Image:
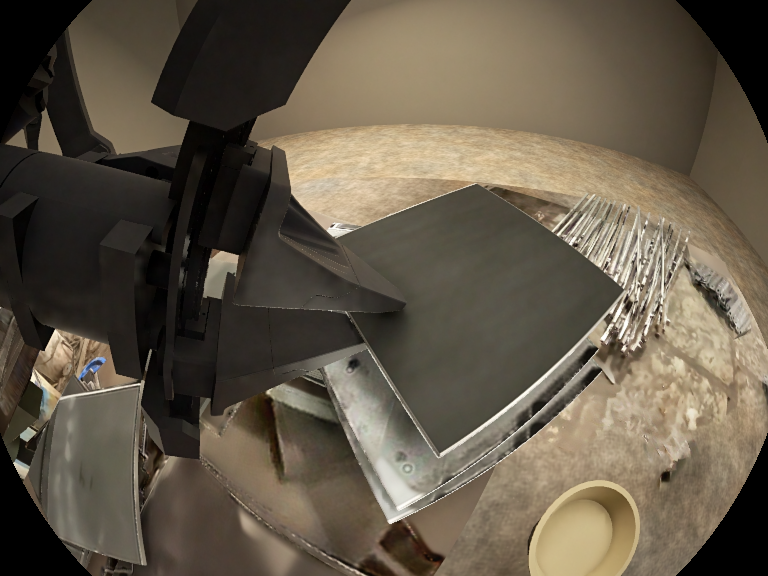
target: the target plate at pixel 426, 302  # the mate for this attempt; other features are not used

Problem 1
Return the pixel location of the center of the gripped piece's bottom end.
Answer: (469, 272)
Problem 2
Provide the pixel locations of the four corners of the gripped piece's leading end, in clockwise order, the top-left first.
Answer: (312, 253), (476, 187), (623, 295), (438, 459)
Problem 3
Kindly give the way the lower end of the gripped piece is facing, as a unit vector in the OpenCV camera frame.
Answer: [0.11, 0.66, 0.74]
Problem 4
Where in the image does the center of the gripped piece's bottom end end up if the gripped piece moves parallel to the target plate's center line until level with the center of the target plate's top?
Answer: (465, 295)
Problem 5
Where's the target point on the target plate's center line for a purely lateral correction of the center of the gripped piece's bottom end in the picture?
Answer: (428, 278)
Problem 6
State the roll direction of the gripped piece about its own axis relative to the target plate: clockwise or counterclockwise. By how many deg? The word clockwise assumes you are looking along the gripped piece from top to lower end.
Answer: 0 degrees
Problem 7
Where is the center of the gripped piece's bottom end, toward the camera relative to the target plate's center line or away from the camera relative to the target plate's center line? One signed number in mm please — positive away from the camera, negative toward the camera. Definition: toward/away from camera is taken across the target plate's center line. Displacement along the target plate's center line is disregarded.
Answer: +9
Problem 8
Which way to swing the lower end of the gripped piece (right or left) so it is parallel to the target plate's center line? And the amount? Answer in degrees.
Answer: Left, 2 degrees
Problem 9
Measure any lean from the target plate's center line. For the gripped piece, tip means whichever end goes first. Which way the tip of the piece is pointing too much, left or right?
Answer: It points too much to the right.
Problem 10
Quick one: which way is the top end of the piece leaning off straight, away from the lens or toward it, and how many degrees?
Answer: Toward the lens, 4°
